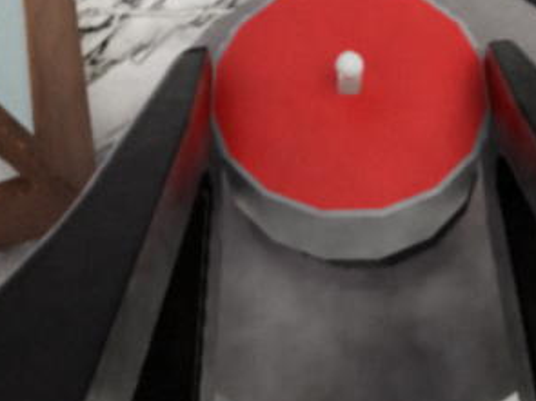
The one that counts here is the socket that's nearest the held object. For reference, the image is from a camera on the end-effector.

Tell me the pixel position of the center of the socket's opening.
[365, 158]
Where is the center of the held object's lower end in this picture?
[350, 136]
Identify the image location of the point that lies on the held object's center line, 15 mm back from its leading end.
[349, 80]
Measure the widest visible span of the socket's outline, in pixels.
226
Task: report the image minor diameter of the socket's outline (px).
203
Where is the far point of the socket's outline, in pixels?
[338, 67]
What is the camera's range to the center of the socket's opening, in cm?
13.8 cm
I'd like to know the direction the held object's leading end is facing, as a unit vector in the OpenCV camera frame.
[0.00, 0.57, 0.82]
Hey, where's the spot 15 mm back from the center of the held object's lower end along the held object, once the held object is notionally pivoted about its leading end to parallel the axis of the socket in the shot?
[334, 86]
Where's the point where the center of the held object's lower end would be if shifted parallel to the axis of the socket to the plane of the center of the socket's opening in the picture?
[368, 193]
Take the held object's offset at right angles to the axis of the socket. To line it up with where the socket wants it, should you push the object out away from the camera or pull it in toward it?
Push out
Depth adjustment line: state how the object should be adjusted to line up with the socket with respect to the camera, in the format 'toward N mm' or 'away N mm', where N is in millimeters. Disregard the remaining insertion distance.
away 6.5 mm
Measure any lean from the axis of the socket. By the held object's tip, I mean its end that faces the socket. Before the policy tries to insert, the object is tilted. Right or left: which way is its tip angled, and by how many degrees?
Left, 8.2 degrees
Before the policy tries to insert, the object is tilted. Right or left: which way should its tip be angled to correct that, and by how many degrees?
Right, 8.2 degrees
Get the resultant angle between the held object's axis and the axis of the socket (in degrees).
8.3
